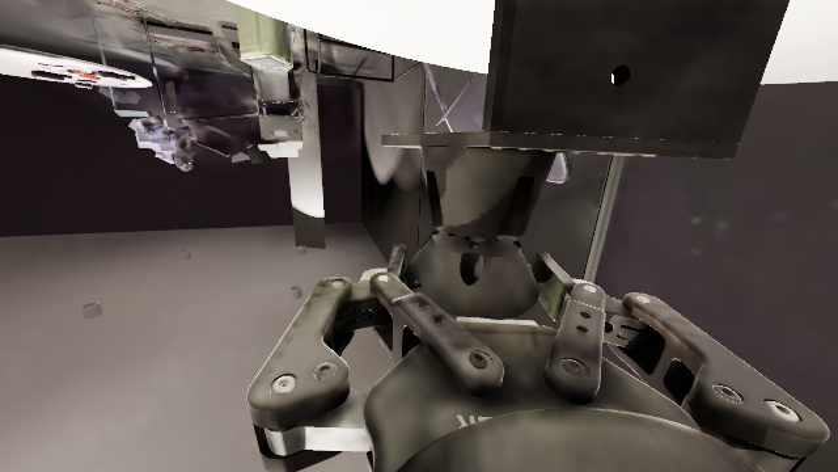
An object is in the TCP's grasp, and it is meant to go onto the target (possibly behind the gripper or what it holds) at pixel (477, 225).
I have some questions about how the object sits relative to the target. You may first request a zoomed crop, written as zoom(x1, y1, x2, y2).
zoom(380, 180, 560, 360)
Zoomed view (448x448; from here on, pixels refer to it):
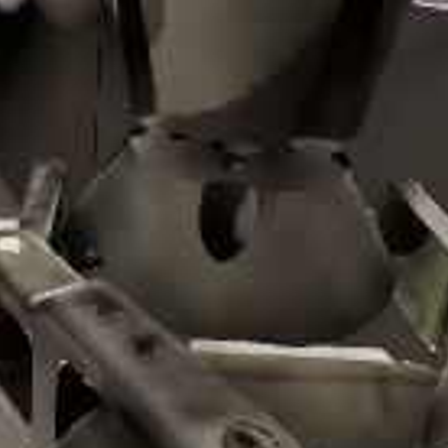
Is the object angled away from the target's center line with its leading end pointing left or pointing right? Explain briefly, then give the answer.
Leading end at (236, 143)
20 mm back along its center line: (225, 224)
If it were straight, that would be at (227, 228)
The difference has a component of 2.5 px left
At about 4.48 px/mm, that's 2.5 / 4.48 = 0.6 mm
Its back end leans asin(0.6 / 20) = 2° that way, so its leading end points right
Final answer: Right
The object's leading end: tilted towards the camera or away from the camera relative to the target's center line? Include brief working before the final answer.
Leading end at (236, 143)
20 mm back along its center line: (225, 224)
If it were straight, that would be at (227, 228)
The difference has a component of 3.3 px away from the camera
At about 1.73 px/mm, that's 3.3 / 1.73 = 1.9 mm
Its back end leans asin(1.9 / 20) = 5° that way, so its leading end points towards the camera
Final answer: Towards
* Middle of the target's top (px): (242, 113)
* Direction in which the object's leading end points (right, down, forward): [0.05, -0.92, -0.38]
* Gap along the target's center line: 7.7 mm
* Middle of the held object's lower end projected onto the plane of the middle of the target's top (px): (240, 109)
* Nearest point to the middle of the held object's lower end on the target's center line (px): (238, 148)
